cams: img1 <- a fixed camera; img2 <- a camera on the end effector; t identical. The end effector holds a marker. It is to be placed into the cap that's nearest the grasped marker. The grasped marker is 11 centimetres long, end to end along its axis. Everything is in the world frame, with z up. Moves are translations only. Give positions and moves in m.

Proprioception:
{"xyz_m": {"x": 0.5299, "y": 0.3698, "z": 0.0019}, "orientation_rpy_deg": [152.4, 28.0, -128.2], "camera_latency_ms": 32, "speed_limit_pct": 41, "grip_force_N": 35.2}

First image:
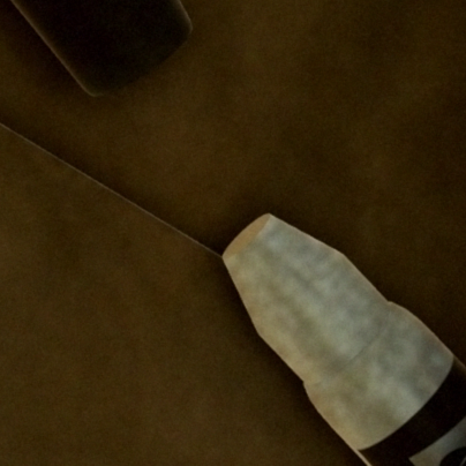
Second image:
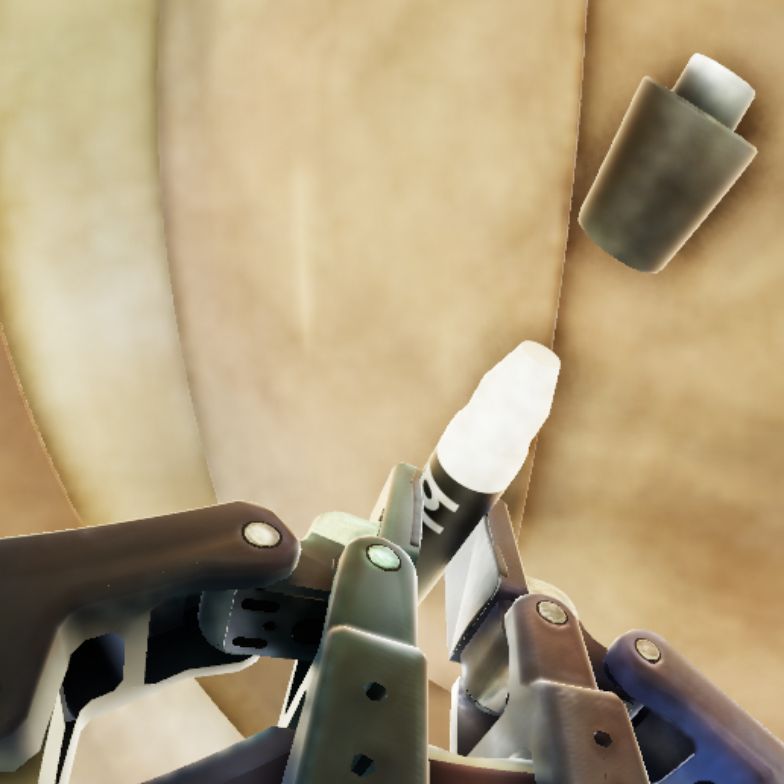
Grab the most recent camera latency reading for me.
32 ms
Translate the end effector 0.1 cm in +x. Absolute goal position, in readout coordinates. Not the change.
{"x": 0.5309, "y": 0.3698, "z": 0.0019}
